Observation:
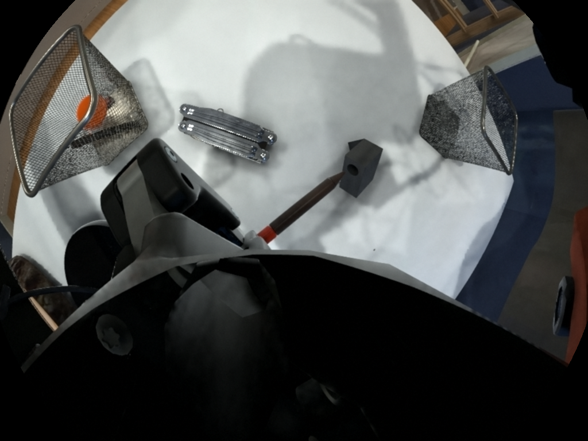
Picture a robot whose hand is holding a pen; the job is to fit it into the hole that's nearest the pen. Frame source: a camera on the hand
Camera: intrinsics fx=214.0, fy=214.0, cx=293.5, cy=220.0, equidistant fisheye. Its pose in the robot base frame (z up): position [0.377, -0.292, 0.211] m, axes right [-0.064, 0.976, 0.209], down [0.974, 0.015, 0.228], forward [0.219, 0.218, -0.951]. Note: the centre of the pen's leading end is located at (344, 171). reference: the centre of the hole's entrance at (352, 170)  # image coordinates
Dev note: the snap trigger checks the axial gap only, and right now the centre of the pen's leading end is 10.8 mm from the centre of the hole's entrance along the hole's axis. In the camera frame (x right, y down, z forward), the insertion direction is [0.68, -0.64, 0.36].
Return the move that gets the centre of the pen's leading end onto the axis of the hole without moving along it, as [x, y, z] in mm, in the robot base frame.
[3.9, 2.2, -1.9]
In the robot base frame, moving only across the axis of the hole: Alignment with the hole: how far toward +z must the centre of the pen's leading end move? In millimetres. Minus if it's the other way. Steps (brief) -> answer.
Move toward the bottom of the picture ≈ 3.5 mm, along [0.66, 0.68, 0.32]
Move away from the viewer ≈ 3.4 mm, along [0.47, -0.04, -0.88]
z: 3.5 × 0.32 + 3.4 × -0.88 = -1.9 mm
So: -1.9
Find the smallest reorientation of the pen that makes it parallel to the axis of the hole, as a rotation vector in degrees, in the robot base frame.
[-7, -6, 0]
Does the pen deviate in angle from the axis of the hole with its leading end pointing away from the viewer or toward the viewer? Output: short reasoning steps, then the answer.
If it were straight, the pen would be seen about 50° from end-on
It's seen about 59° from end-on
Its rear end leans 59 - 50 = 9° away from the viewer, so its leading end points toward the viewer
So: toward
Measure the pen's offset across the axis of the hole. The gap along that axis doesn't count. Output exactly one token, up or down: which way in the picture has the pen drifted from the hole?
up
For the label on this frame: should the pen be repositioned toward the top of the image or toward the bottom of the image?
Bottom
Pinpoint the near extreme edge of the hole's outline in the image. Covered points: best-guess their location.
(356, 166)
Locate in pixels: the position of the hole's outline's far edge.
(349, 172)
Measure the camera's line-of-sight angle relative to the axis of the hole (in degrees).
48°
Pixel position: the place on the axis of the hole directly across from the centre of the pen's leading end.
(345, 176)
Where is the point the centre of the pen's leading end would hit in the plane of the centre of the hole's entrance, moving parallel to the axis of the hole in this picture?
(351, 165)
